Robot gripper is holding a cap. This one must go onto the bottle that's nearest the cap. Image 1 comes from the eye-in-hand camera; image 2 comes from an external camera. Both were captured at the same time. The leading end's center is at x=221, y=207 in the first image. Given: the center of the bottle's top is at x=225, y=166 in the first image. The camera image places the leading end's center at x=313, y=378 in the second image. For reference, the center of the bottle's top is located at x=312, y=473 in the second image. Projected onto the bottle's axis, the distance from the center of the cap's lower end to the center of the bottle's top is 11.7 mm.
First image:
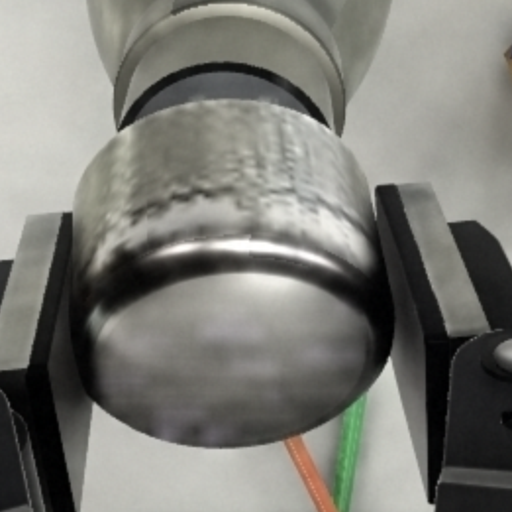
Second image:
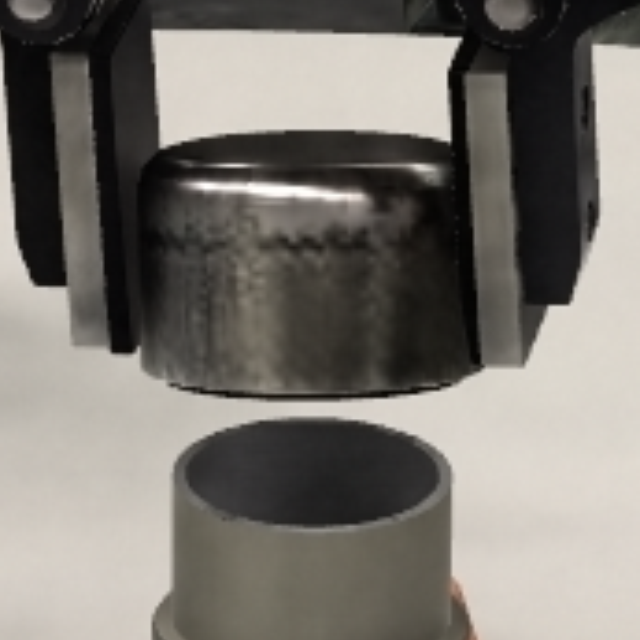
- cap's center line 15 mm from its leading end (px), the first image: x=227, y=291
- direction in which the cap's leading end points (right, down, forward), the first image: [-0.06, -0.67, 0.74]
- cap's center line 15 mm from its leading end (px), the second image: x=312, y=246
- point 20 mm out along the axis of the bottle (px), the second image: x=313, y=310
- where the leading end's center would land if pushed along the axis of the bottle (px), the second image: x=313, y=473
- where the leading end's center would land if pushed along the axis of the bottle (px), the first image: x=224, y=167
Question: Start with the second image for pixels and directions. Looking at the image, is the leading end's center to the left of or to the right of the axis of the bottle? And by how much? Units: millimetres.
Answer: right, 0.1 mm
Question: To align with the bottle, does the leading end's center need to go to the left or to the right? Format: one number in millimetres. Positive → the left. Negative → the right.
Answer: 0.1
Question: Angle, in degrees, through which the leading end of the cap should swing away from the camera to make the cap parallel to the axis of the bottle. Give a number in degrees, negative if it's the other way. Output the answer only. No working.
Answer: 15
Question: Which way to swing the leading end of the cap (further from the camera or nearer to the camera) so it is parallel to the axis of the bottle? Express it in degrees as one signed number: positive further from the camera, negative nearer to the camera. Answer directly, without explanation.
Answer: 15
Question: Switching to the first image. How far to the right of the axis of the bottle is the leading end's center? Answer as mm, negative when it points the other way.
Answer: -0.1
